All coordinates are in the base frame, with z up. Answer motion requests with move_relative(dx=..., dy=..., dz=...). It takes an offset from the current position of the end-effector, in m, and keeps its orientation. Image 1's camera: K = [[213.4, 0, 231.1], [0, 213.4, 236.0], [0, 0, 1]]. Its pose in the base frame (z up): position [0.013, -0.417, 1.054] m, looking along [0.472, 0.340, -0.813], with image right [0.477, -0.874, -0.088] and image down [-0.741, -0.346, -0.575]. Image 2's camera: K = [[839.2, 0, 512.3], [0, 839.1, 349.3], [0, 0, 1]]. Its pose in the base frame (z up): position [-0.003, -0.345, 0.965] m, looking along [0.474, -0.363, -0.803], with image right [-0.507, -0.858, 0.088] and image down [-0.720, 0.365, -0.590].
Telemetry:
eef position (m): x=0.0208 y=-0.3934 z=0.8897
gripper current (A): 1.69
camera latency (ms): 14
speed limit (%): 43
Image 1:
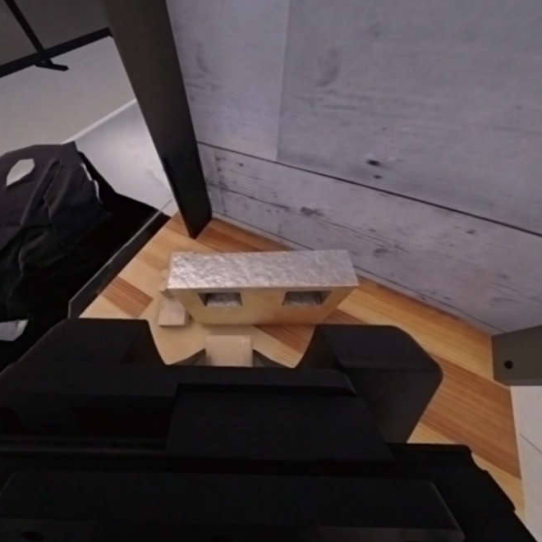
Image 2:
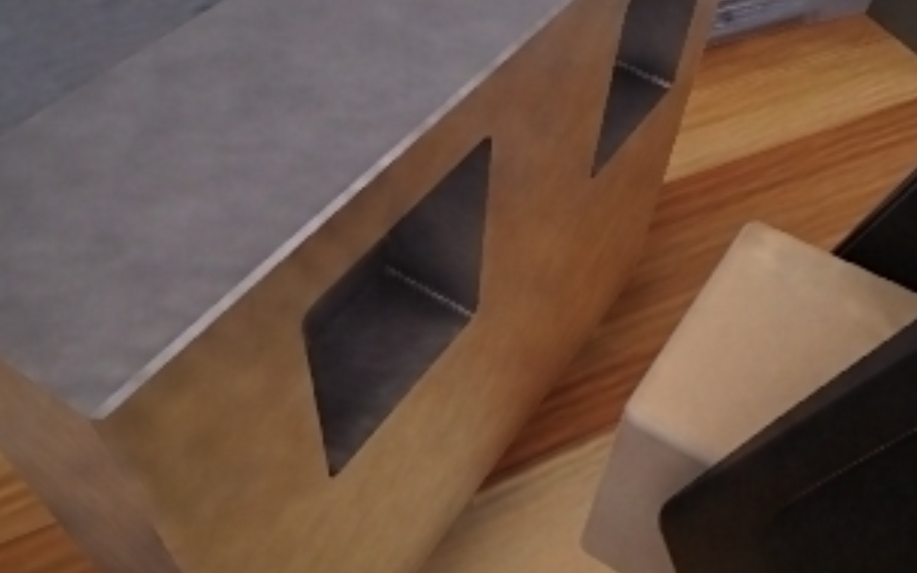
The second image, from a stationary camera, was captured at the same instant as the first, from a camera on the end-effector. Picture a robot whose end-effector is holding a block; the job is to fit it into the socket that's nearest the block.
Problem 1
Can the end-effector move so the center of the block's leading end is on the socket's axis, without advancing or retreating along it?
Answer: move_relative(dx=-0.0037, dy=0.0071, dz=0.0006)
